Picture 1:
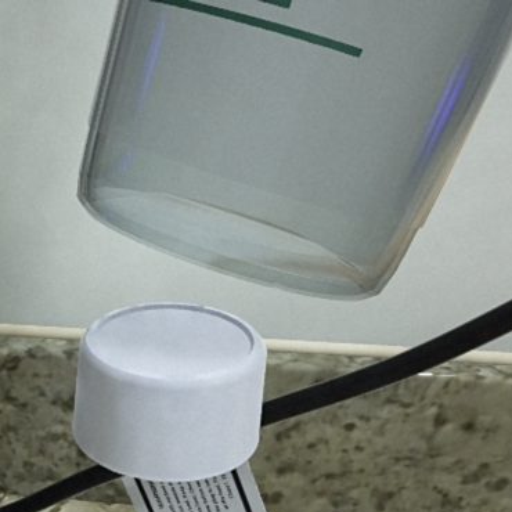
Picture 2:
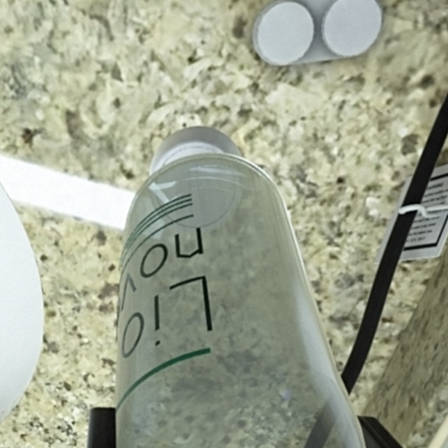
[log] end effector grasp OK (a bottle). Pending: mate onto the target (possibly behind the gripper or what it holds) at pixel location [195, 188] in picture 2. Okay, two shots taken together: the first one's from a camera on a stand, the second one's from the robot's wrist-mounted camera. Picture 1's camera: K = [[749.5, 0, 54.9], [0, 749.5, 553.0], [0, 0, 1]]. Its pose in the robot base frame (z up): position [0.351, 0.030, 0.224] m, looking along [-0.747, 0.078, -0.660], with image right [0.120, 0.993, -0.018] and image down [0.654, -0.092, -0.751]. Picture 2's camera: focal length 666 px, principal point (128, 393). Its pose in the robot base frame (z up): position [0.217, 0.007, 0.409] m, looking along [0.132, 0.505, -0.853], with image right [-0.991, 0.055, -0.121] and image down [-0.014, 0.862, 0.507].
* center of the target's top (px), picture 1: (172, 336)
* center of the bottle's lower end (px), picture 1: (225, 246)
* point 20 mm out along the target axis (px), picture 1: (183, 222)
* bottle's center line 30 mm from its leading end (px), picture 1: (297, 44)
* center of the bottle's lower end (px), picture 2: (204, 224)
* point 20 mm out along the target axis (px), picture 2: (193, 203)
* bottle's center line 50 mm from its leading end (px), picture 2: (215, 316)
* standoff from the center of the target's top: 0.0144 m
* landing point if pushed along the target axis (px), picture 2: (205, 213)
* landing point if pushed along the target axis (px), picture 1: (215, 325)
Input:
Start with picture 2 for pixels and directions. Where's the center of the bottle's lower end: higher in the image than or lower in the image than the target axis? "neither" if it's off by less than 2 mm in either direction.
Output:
lower
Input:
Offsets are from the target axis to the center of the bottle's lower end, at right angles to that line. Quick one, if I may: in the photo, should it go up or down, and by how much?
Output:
Up, 8.7 mm
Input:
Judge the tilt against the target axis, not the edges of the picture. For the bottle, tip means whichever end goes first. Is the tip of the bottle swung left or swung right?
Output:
It's swung left.
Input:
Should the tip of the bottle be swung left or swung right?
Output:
It should be swung right.
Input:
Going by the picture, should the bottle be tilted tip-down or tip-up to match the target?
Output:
tip-down
